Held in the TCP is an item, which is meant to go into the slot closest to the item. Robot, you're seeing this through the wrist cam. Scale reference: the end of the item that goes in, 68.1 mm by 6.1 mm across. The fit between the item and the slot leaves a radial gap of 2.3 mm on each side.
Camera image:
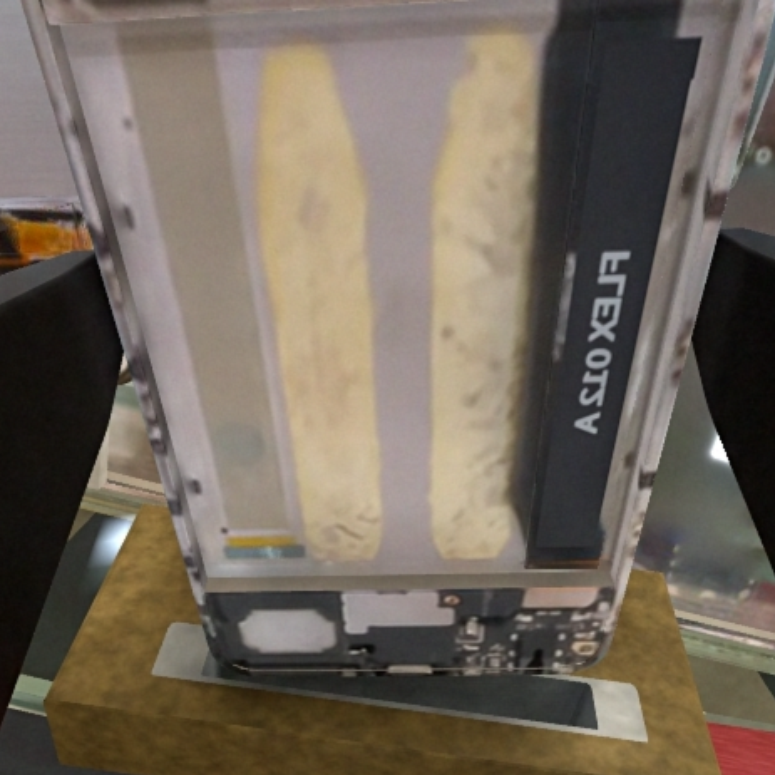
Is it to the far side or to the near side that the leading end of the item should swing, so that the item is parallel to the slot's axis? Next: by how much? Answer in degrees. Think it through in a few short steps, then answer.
If it were straight, the item would be seen about 41° from end-on
It's seen about 38° from end-on
Its back end leans 41 - 38 = 3° to the near side, so its leading end points to the far side
So: near side, 3°
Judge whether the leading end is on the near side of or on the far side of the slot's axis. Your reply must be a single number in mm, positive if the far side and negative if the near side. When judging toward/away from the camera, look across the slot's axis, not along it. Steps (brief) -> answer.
Leading end at x=406, y=663, slot at x=400, y=679
Gap along the axis ≈ 6.8 mm
Pushed straight in, it lands at x=401, y=687
Its miss has a component of 7.7 px to the near side
Scale that way ≈ 4.22 px/mm
Offset = 7.7 / 4.22 = 1.8 mm
So: -1.8
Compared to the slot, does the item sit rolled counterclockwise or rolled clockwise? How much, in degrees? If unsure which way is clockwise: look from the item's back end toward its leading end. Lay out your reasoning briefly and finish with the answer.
Across its leading end, its midline runs from x=238, y=664 to x=579, y=662
Matched to the slot, that would run from x=240, y=656 to x=580, y=670
So it's rolled about 4° counterclockwise
So: counterclockwise, 4°
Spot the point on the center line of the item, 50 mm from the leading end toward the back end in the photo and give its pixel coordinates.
x=399, y=434
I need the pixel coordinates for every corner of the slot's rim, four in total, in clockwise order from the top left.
x=214, y=632, x=591, y=683, x=598, y=730, x=200, y=675
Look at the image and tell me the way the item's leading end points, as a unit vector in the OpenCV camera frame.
[0.06, 0.73, 0.68]
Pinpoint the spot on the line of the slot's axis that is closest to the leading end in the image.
x=405, y=655
